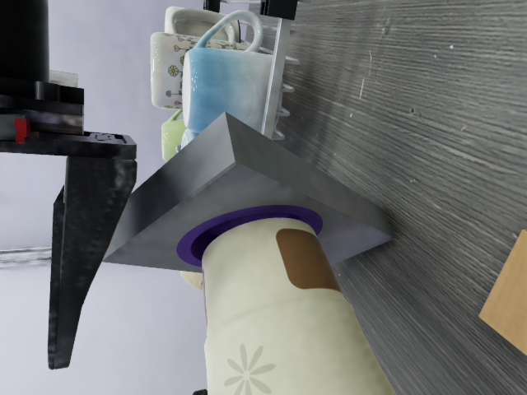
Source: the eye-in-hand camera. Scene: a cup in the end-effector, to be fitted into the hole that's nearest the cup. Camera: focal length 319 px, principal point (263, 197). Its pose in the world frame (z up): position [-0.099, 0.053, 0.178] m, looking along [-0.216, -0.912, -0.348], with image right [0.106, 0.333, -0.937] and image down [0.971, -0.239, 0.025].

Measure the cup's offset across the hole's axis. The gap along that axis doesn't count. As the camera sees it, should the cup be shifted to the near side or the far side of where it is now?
the far side
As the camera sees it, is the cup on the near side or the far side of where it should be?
the near side
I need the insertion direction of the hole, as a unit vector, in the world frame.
[-0.95, -0.31, 0.00]
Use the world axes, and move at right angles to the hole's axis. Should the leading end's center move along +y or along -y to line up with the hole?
-y
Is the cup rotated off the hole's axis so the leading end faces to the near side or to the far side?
far side
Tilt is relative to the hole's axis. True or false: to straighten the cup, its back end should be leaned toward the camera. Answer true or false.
false
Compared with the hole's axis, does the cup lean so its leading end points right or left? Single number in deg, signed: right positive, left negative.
-1
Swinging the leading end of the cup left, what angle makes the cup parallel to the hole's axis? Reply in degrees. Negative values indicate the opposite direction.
-1
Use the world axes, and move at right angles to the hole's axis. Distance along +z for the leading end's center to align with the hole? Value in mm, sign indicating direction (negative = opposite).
1
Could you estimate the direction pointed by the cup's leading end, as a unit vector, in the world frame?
[-0.90, -0.43, -0.03]
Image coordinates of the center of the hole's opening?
(251, 241)
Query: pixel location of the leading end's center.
(260, 248)
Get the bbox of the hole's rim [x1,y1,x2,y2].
[190, 212, 310, 264]
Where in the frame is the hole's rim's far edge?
(256, 260)
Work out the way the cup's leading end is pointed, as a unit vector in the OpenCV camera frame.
[-0.21, -0.77, 0.60]
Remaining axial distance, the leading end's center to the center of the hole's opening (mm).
8 mm
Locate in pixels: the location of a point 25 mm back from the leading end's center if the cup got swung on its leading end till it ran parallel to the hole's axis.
(269, 292)
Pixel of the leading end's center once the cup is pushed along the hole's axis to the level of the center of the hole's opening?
(257, 236)
